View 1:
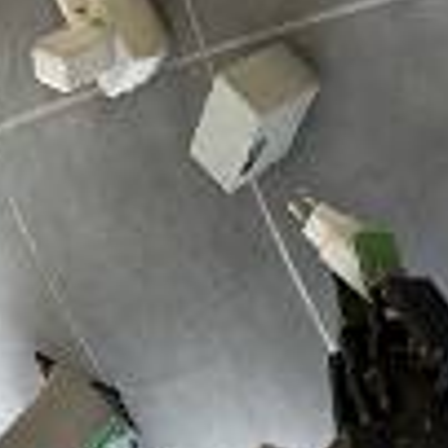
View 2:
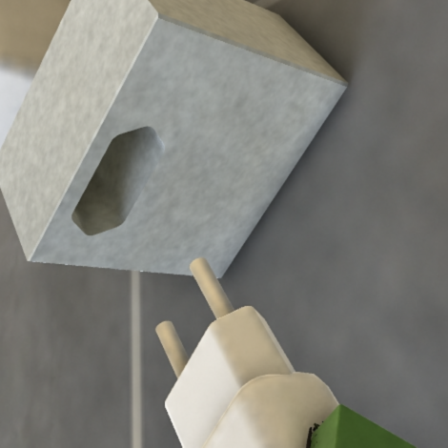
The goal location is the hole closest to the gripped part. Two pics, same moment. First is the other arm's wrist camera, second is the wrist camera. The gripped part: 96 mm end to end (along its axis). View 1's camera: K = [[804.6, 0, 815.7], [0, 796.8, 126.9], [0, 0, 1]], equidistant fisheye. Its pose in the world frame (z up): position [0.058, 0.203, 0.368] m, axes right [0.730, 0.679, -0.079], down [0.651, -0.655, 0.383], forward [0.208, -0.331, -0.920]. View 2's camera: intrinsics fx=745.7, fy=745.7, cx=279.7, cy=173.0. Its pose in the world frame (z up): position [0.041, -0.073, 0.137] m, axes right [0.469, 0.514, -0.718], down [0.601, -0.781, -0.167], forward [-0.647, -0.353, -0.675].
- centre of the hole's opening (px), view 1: (252, 158)
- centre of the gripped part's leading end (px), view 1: (293, 196)
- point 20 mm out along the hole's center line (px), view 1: (275, 180)
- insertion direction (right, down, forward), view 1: [-0.73, -0.65, -0.21]
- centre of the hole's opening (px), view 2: (118, 182)
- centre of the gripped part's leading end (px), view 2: (180, 296)
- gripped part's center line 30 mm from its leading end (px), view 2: (240, 415)
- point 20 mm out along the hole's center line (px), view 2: (149, 239)
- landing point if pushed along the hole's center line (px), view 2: (127, 197)
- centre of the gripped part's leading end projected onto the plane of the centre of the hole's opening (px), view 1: (255, 159)
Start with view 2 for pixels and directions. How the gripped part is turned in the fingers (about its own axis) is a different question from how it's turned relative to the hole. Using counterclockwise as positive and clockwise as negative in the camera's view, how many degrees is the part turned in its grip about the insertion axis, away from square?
+6°
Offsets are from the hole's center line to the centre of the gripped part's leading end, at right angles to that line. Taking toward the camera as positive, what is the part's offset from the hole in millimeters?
-5.7 mm
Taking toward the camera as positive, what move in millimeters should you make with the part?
5.7 mm
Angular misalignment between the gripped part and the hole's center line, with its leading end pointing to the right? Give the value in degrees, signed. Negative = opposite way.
1
